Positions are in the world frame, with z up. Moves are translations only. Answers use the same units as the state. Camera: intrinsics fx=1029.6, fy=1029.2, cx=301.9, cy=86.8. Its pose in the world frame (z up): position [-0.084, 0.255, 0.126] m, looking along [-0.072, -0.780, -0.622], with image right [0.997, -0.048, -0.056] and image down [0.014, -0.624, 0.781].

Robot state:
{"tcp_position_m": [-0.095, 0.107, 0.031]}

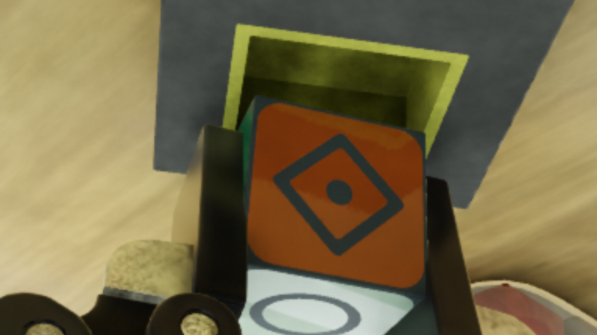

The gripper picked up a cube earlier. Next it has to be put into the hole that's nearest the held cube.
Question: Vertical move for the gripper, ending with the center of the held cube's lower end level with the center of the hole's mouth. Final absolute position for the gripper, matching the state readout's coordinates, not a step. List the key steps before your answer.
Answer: Now at [-0.095, 0.107, 0.031]
Move by [0.000, 0.000, -0.004]
x: -0.095 + 0.000 = -0.095
y: 0.107 + 0.000 = 0.107
z: 0.031 - 0.004 = 0.027
Answer: [-0.095, 0.107, 0.027]

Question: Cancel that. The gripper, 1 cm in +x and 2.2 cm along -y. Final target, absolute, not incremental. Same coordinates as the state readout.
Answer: [-0.085, 0.085, 0.031]
